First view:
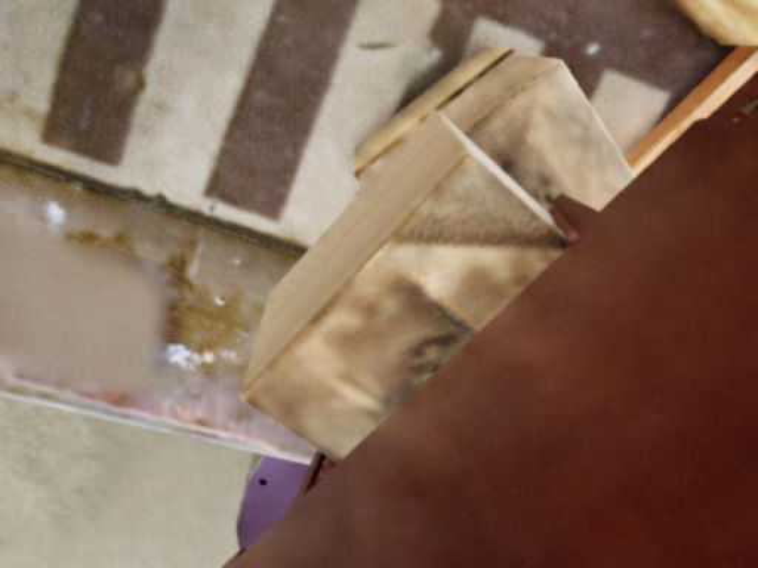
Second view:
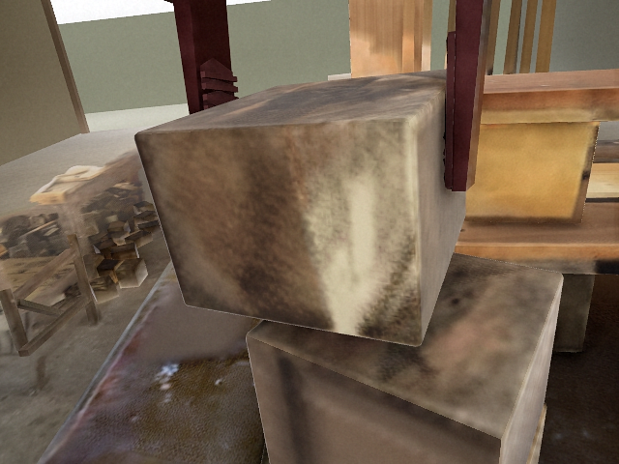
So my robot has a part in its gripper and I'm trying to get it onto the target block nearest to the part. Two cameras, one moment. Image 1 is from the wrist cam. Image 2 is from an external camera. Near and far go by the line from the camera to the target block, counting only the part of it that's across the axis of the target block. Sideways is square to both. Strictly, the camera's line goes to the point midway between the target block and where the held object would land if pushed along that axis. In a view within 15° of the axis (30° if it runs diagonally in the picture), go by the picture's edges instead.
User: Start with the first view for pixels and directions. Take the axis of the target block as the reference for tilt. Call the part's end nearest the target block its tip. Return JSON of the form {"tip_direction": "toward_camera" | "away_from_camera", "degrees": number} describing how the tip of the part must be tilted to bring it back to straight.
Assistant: {"tip_direction": "away_from_camera", "degrees": 2}
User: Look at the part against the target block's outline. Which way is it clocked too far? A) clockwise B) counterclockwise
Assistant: B
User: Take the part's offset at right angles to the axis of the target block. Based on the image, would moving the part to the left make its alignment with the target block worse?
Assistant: Yes
